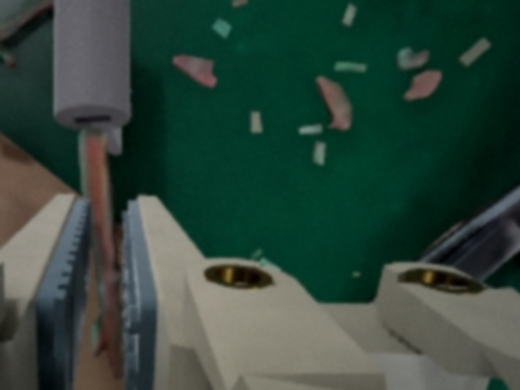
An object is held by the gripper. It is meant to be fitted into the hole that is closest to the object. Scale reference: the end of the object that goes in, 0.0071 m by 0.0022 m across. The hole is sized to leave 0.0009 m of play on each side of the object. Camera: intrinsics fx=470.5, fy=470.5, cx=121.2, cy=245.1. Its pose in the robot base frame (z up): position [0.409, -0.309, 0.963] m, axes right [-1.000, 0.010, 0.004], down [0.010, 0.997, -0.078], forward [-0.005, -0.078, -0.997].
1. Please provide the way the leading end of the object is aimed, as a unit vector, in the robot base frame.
[0.10, -1.00, 0.02]
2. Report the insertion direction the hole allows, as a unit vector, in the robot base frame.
[0.00, -1.00, 0.00]
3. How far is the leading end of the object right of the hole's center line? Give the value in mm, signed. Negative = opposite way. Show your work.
Leading end at (90, 126), hole at (92, 119)
Gap along the axis ≈ 2.2 mm
Pushed straight in, it lands at (90, 116)
Its miss has a component of 2.0 px left
Scale that way ≈ 4.29 px/mm
Offset = 2.0 / 4.29 = 0.5 mm
=> -0.5
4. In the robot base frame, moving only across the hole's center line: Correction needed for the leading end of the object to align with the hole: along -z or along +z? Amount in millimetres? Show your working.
Move right ≈ 0.5 mm, along [-1.00, 0.00, -0.06]
Move farther from the camera ≈ 1.7 mm, along [0.06, 0.00, -1.00]
z: 0.5 × -0.06 + 1.7 × -1.0 = -1.7 mm
=> 1.7 mm -z
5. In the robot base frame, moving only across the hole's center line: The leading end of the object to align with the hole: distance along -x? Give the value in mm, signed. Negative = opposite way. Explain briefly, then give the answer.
Move right ≈ 0.5 mm, along [-1.00, 0.00, -0.06]
Move farther from the camera ≈ 1.7 mm, along [0.06, 0.00, -1.00]
x: 0.5 × -1.0 + 1.7 × 0.06 = -0.4 mm
=> +0.4
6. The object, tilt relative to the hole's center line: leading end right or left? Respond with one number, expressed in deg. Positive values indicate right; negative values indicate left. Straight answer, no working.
-6
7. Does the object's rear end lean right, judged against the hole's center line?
yes
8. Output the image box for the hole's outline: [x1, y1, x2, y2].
[72, 115, 112, 123]
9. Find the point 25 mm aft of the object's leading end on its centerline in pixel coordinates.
(102, 233)
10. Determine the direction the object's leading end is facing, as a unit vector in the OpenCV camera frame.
[-0.11, -0.99, 0.06]
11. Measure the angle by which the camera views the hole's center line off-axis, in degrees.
70
